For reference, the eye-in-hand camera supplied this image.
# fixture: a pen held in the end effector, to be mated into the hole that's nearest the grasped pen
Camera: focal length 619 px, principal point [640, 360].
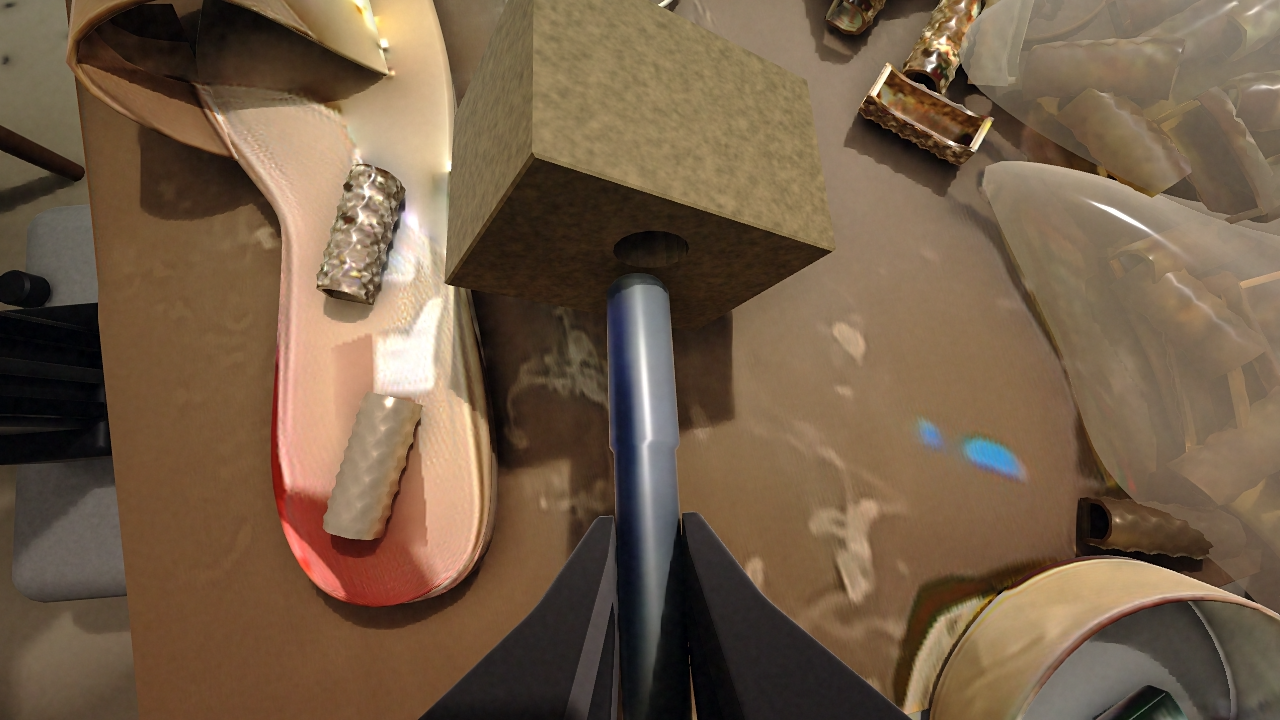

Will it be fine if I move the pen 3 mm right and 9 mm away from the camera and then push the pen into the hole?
No. That move goes the wrong way. Move the pen 3 mm right and 9 mm towards the camera. Then push it straight in.
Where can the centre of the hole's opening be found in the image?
[651, 250]
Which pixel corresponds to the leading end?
[637, 283]
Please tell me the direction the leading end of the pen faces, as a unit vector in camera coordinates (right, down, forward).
[-0.04, -0.94, 0.34]
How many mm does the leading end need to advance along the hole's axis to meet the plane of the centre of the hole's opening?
3 mm
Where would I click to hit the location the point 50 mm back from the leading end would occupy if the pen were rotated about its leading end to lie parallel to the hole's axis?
[650, 531]
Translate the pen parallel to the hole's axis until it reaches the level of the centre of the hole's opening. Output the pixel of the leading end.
[636, 272]
